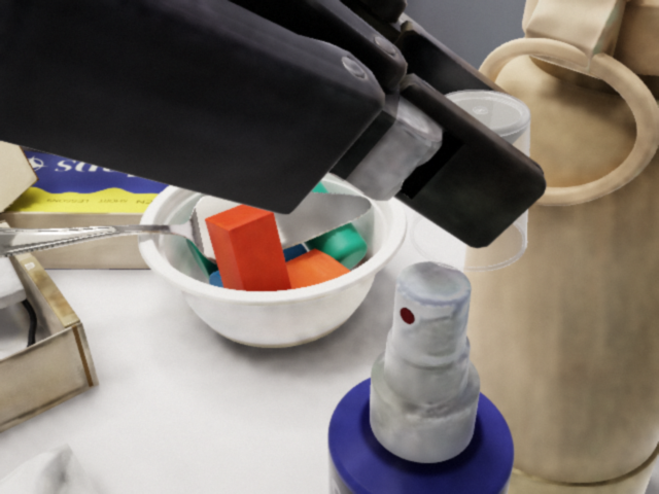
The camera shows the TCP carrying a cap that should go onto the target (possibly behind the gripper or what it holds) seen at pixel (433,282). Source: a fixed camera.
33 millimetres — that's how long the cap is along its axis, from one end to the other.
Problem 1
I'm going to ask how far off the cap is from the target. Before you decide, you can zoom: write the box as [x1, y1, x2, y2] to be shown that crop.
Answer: [319, 0, 659, 340]
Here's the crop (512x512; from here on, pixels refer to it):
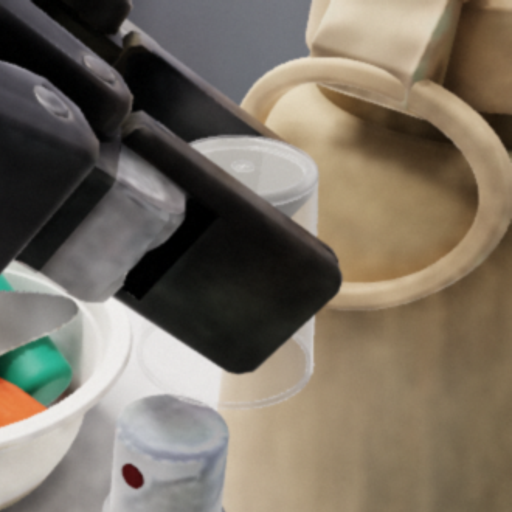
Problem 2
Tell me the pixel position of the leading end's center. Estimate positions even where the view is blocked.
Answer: x=223, y=357
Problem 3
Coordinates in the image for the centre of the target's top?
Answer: x=171, y=426
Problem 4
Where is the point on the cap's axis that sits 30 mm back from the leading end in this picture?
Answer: x=241, y=183
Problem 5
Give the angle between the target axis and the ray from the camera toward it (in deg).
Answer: 52°
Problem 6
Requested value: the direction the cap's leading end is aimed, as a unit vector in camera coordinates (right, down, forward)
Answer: [0.02, 0.82, 0.58]
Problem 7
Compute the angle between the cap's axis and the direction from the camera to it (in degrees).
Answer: 56°
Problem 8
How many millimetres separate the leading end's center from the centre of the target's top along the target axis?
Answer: 6 mm
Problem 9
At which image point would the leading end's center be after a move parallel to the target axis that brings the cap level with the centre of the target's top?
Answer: x=219, y=390
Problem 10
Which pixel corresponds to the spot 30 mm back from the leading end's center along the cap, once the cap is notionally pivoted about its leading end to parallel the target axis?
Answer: x=244, y=183
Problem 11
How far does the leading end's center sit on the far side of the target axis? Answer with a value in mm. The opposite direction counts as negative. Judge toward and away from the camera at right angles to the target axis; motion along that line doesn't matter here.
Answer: 11
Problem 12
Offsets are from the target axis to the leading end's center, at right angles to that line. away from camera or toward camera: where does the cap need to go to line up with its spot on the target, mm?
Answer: toward camera, 11 mm
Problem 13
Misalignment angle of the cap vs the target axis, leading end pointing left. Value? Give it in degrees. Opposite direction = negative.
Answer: -1
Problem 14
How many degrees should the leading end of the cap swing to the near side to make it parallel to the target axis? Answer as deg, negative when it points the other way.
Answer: 0
